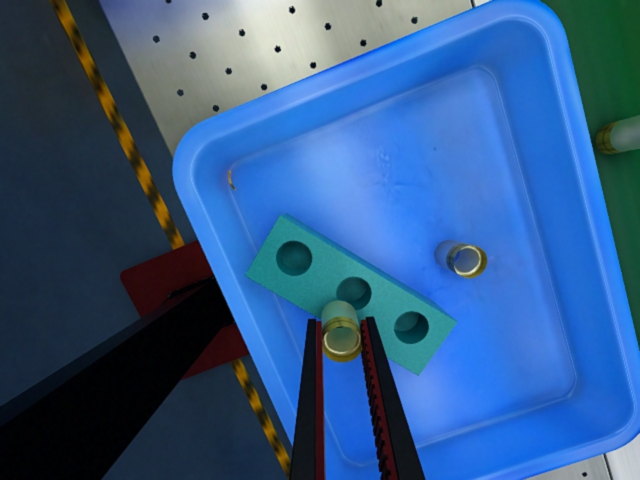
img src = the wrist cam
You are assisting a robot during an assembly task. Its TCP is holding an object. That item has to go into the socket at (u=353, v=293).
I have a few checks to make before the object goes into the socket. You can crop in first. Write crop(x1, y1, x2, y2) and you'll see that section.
crop(260, 230, 400, 370)
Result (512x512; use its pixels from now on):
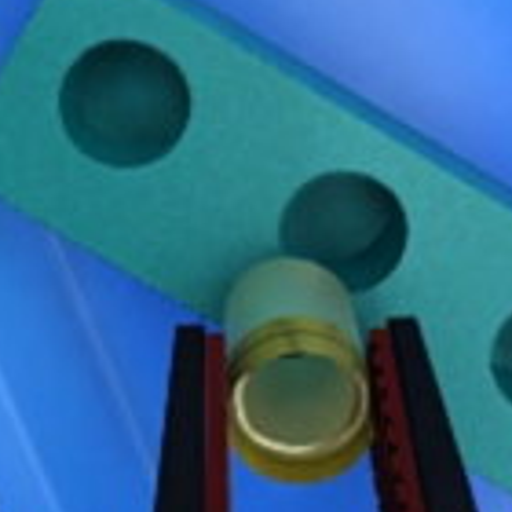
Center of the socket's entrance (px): (343, 233)
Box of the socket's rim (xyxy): [278, 170, 407, 294]
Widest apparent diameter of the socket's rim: 130 px
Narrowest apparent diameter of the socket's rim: 124 px
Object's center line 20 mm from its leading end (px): (296, 380)
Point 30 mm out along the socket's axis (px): (369, 301)
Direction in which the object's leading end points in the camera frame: [0.01, -0.24, 0.97]
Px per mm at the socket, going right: 5.4
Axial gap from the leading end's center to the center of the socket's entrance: 2.6 mm
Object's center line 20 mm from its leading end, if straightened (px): (297, 367)
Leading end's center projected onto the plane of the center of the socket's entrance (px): (287, 308)
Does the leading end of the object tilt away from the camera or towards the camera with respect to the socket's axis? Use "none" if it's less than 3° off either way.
Towards
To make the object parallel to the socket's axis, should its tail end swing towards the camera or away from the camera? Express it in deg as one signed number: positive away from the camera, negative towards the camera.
-6
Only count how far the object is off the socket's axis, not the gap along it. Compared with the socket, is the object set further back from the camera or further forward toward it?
Further back
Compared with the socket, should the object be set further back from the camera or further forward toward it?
Further forward
